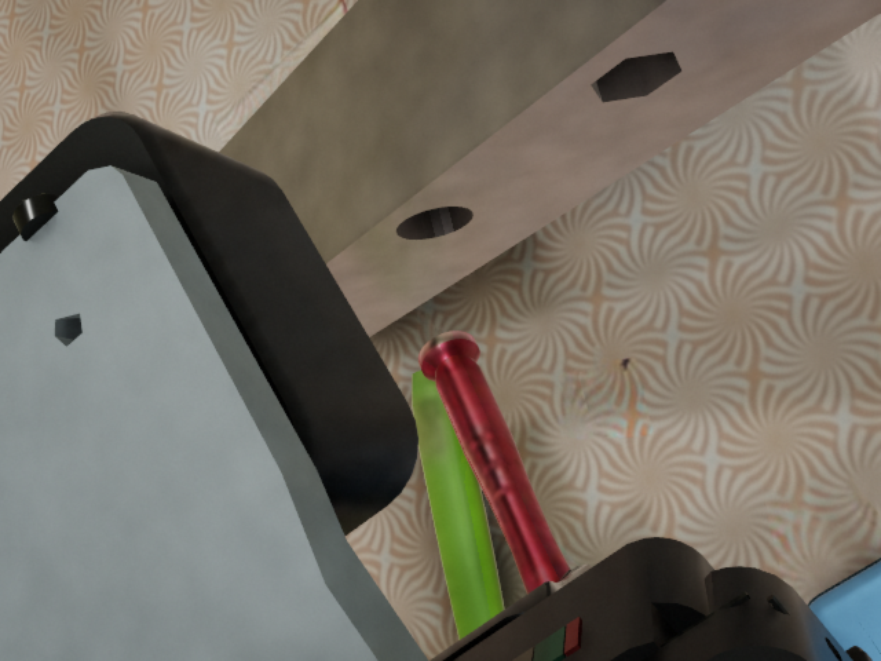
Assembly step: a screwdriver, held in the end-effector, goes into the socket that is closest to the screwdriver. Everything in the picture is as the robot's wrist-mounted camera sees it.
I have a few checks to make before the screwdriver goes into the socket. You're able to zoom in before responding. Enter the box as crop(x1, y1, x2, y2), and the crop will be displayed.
crop(150, 20, 670, 540)
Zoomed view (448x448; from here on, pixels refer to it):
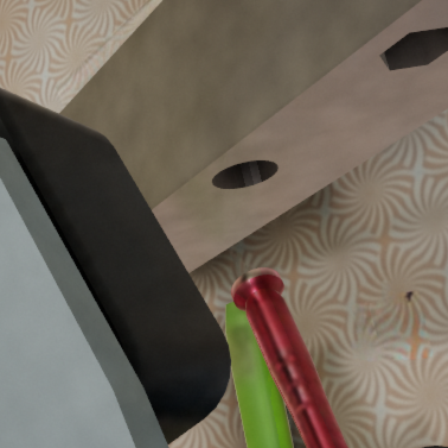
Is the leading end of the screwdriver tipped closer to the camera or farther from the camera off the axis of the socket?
farther
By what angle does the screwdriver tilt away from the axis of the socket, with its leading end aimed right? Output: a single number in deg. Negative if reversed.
-8
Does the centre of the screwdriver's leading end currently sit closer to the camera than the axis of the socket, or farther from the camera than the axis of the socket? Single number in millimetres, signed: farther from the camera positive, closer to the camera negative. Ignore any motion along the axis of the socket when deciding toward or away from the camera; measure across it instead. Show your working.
Leading end at (254, 283), socket at (245, 175)
Gap along the axis ≈ 29.9 mm
Pushed straight in, it lands at (229, 176)
Its miss has a component of 2.3 px closer to the camera
Scale that way ≈ 1.36 px/mm
Offset = 2.3 / 1.36 = 1.7 mm
Answer: -1.7
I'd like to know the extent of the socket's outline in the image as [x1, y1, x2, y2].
[211, 160, 278, 189]
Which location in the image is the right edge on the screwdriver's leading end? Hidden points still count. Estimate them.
(279, 274)
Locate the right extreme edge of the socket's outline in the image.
(278, 167)
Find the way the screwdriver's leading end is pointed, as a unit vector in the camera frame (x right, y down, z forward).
[-0.31, -0.70, 0.65]
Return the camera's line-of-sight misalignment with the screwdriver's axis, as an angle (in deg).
51 degrees
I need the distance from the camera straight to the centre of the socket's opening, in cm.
24.3 cm
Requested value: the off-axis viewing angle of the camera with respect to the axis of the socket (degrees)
69 degrees
